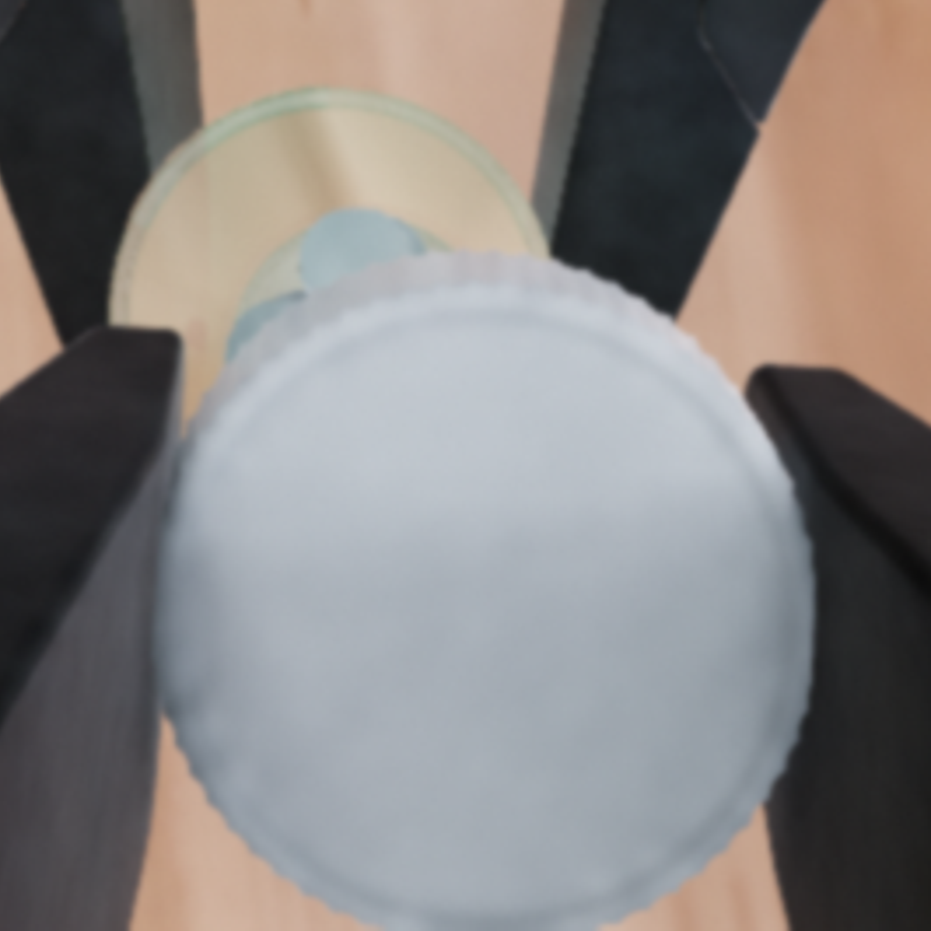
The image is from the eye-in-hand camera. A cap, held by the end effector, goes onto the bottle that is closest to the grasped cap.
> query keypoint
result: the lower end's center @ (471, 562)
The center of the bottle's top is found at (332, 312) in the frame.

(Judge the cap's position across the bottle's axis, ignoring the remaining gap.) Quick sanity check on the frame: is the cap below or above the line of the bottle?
Below
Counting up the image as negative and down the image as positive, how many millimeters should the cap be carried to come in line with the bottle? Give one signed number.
-11 mm
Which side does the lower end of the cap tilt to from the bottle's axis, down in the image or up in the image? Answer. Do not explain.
up
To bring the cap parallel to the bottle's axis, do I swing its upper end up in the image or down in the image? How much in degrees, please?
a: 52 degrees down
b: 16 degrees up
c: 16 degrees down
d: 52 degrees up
b
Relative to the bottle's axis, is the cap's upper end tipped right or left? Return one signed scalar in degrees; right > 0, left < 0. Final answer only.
2
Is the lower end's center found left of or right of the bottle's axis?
right
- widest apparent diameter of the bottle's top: 464 px
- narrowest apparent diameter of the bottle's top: 447 px
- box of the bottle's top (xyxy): [111, 89, 558, 545]
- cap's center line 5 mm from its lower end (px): (479, 604)
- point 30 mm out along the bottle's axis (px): (306, 266)
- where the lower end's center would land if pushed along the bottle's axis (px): (462, 545)
